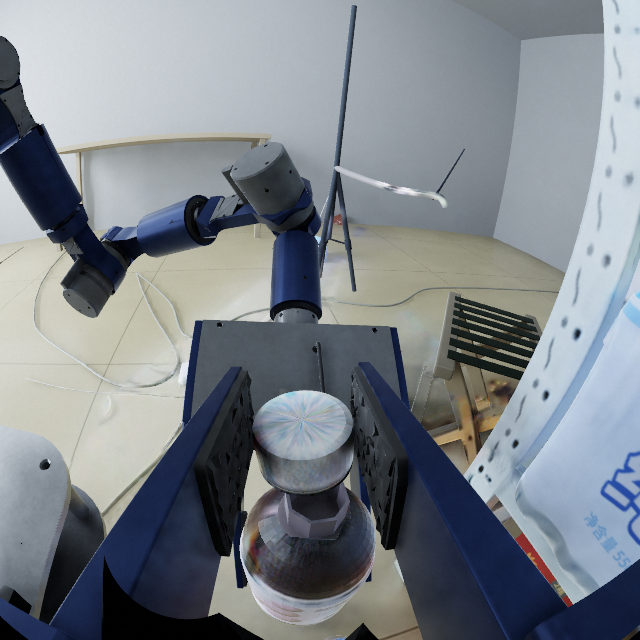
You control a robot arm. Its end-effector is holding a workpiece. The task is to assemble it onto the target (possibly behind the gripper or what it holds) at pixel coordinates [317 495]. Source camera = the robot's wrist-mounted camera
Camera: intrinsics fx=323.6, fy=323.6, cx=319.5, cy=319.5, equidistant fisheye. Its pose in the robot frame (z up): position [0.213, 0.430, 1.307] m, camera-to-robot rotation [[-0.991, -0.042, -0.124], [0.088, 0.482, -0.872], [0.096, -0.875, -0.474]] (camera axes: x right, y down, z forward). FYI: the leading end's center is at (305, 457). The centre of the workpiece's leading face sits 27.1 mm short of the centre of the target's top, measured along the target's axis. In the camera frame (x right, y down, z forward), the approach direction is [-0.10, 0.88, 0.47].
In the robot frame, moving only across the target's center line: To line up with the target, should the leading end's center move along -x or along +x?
-x

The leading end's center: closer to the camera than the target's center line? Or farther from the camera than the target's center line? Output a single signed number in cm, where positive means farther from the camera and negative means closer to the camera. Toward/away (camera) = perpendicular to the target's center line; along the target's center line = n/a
-0.15

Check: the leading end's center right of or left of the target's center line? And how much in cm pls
Left, 0.62 cm

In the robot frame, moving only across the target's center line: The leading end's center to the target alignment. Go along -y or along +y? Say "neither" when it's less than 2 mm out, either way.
neither

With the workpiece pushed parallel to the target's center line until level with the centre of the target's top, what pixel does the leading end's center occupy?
(301, 496)

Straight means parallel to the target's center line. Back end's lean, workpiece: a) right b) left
b

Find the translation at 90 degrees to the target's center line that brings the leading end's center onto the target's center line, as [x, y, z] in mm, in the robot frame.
[-6.4, -0.3, 0.0]

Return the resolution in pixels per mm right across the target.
2.5

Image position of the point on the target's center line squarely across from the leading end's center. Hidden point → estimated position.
(324, 456)

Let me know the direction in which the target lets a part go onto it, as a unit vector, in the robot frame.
[0.00, 0.00, -1.00]

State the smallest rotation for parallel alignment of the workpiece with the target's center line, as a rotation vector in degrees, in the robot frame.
[-3, -7, 0]

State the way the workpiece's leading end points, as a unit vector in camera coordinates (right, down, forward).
[0.03, 0.89, 0.45]

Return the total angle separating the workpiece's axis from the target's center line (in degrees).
8 degrees
